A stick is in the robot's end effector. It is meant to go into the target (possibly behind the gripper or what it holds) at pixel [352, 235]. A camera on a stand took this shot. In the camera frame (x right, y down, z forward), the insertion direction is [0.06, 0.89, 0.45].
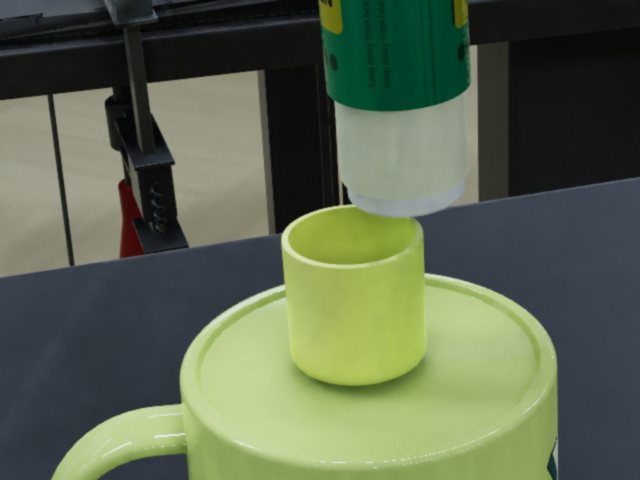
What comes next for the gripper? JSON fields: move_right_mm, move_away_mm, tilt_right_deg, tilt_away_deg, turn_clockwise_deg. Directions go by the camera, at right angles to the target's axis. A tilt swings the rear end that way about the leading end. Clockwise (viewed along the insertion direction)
{"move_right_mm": -12.0, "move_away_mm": 0.2, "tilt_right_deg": 2, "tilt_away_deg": 0, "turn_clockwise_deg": 0}
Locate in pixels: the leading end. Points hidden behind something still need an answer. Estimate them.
(406,193)
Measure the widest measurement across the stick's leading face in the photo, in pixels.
116 px
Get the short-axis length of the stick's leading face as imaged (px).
50 px
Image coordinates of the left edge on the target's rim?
(287,238)
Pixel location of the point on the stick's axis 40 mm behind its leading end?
(393,14)
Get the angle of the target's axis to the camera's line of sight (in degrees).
63 degrees
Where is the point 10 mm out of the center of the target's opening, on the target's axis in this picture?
(349,193)
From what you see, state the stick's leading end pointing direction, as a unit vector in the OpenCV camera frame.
[0.09, 0.89, 0.45]
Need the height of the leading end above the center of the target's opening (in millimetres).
9.4 mm
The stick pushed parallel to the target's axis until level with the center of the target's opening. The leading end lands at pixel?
(407,232)
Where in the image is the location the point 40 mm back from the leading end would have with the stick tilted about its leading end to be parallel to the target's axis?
(399,14)
